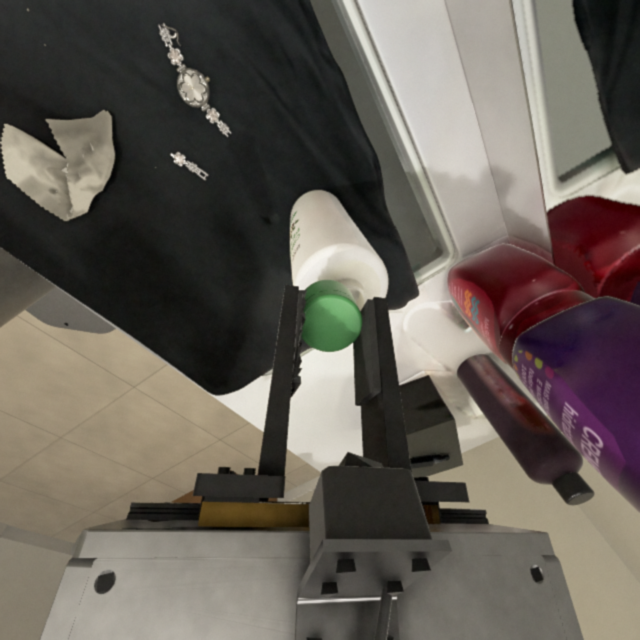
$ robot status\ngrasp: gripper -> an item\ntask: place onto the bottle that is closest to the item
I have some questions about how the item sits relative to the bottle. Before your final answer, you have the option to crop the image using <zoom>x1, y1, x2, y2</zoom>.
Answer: <zoom>220, 190, 400, 370</zoom>
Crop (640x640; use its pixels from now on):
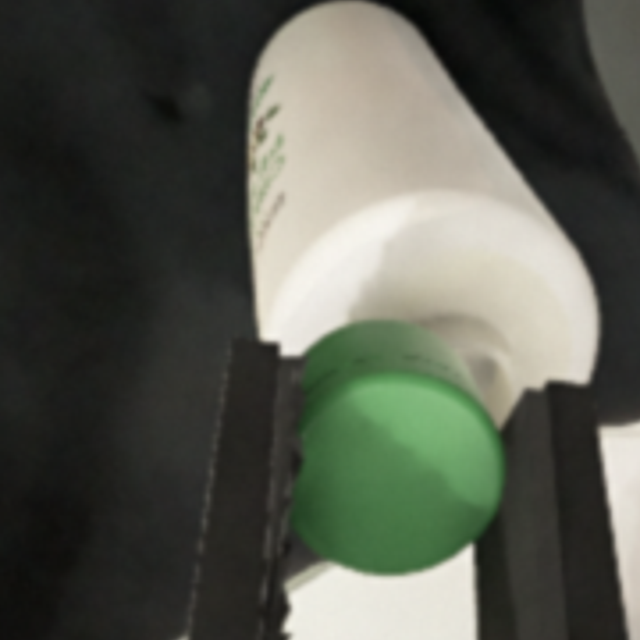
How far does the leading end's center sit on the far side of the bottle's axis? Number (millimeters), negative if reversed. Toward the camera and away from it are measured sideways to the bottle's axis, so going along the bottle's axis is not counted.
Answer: -13.5
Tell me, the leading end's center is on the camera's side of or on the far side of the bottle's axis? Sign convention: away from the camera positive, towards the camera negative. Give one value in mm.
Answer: -13.5
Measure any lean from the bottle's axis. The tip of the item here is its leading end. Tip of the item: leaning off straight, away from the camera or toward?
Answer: Away
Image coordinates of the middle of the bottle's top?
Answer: [452, 403]
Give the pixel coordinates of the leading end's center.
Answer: [377, 413]
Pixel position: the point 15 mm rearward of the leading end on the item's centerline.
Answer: [387, 451]
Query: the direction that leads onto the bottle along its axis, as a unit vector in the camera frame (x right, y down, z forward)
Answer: [-0.12, -0.55, 0.83]
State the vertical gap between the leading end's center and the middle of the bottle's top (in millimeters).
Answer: 16.8
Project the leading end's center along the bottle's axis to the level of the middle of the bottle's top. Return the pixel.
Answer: [364, 364]
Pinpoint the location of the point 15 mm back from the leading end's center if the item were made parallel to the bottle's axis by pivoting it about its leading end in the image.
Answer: [391, 464]
